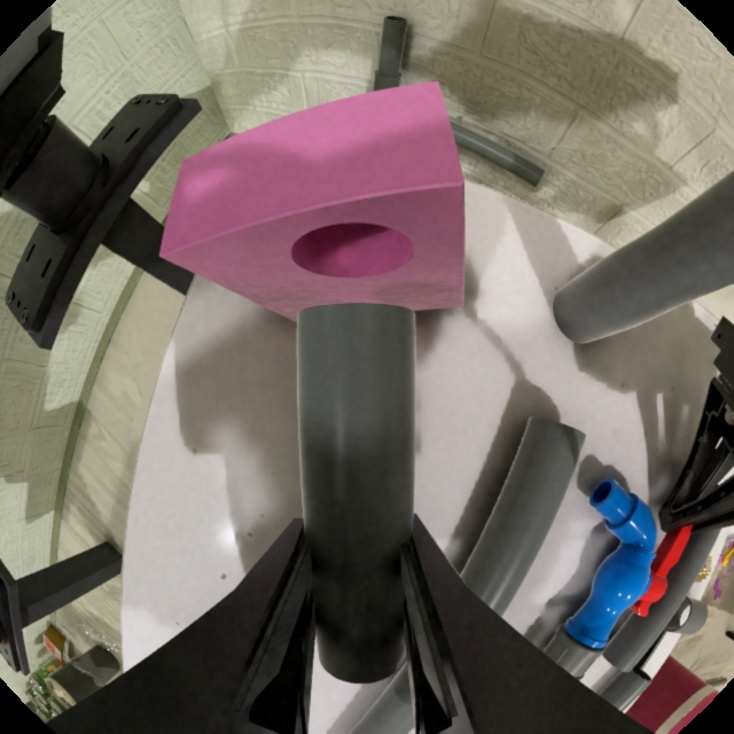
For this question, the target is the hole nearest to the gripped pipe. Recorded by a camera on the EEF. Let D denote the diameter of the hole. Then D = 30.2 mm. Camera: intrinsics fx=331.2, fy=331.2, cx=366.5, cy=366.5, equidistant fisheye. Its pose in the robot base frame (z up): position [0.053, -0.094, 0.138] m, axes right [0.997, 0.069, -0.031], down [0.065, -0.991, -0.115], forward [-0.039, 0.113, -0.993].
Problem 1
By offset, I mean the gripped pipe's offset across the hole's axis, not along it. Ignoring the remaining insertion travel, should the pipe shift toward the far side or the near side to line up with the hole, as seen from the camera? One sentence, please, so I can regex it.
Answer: It should shift toward the far side.
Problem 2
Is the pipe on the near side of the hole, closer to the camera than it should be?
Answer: Yes
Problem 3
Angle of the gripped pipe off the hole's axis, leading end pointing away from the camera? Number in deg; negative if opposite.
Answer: -8
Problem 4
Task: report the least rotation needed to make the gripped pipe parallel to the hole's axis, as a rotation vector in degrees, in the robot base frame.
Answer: [-7, -1, 2]
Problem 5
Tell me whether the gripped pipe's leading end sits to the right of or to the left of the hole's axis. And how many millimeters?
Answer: 0.5 mm right
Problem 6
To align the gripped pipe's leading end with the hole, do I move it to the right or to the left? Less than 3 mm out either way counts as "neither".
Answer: neither
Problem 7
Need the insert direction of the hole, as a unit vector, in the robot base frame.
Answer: [-0.10, 0.99, 0.00]
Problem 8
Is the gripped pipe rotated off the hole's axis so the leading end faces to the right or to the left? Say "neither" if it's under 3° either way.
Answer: neither
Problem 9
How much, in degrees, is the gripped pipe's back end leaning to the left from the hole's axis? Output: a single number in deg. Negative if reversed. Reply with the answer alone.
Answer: 1
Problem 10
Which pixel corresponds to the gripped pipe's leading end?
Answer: (356, 313)
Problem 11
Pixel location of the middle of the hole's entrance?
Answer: (352, 254)
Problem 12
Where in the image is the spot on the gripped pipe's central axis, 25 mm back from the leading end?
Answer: (357, 424)
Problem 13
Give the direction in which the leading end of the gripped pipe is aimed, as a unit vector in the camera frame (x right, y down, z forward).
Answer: [-0.01, -1.00, -0.01]
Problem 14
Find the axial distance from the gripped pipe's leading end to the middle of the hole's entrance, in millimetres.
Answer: 15.8
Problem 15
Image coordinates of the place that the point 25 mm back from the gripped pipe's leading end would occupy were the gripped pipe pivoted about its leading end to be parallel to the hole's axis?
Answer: (359, 426)
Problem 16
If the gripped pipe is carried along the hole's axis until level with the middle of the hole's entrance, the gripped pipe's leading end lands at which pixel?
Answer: (354, 250)
